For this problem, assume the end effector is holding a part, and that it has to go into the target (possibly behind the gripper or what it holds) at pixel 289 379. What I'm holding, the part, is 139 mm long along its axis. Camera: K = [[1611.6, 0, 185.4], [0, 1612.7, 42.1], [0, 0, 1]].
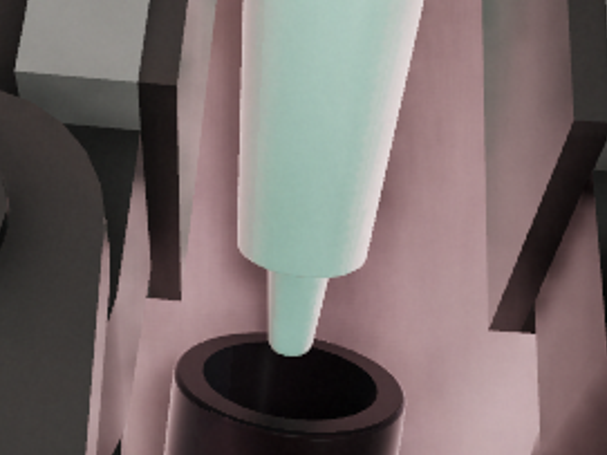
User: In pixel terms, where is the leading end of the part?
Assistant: [288, 350]
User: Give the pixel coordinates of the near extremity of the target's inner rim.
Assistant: [284, 418]
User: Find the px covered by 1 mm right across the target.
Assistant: 14.5
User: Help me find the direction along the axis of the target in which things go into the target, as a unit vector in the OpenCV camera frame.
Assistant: [-0.11, 0.97, 0.23]
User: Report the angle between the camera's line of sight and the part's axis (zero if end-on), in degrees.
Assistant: 61°
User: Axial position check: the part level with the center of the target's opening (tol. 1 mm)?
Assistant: Yes
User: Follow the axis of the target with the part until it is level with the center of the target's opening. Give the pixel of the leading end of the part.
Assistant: [287, 360]
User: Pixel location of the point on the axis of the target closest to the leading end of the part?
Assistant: [291, 368]
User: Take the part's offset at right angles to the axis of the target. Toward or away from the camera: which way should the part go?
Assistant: Toward the camera
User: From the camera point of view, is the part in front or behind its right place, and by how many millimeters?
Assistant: Behind, 3 mm
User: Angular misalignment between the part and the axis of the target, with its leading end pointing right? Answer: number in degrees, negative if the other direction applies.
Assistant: 0
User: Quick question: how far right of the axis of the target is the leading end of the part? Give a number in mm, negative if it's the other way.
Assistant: 0
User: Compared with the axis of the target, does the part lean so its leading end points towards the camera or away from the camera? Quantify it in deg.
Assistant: Away, 5°
